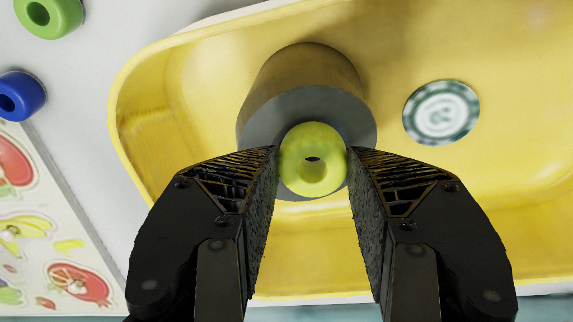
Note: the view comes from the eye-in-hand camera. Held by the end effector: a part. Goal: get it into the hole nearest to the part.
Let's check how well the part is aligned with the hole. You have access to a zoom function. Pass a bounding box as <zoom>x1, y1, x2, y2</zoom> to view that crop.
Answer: <zoom>240, 60, 400, 220</zoom>
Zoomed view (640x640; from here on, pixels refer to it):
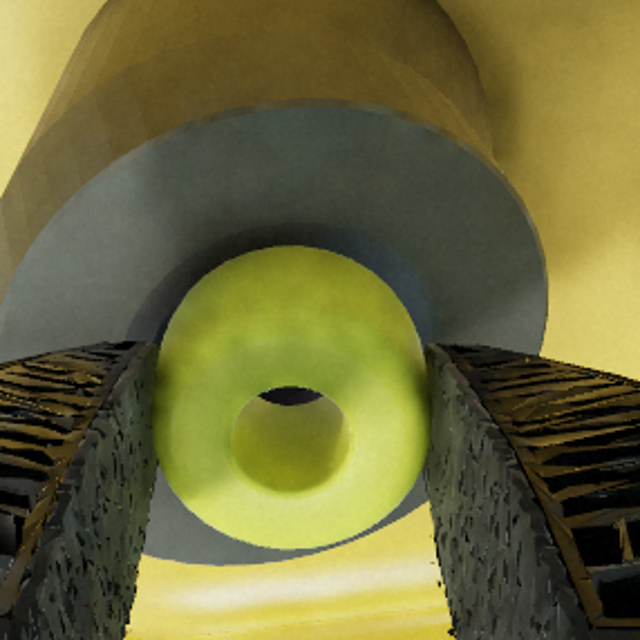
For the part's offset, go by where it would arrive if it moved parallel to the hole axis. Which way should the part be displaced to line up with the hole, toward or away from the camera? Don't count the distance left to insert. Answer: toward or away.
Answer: away
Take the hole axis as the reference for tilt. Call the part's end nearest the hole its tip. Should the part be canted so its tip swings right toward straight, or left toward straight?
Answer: Left
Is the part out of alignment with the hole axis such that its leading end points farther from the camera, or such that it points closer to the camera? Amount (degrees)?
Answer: farther, 14 deg
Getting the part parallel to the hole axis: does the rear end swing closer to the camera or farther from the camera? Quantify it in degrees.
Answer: farther, 14 deg
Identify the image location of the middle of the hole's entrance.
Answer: (277, 361)
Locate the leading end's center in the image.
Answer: (290, 356)
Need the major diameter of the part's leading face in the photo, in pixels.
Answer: 247 px
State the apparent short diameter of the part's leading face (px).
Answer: 219 px
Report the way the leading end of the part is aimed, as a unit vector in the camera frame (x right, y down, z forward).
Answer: [0.06, -0.46, 0.88]
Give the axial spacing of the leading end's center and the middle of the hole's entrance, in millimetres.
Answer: 8.2 mm
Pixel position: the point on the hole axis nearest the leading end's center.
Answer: (293, 403)
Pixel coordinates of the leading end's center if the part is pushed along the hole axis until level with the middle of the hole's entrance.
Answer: (273, 314)
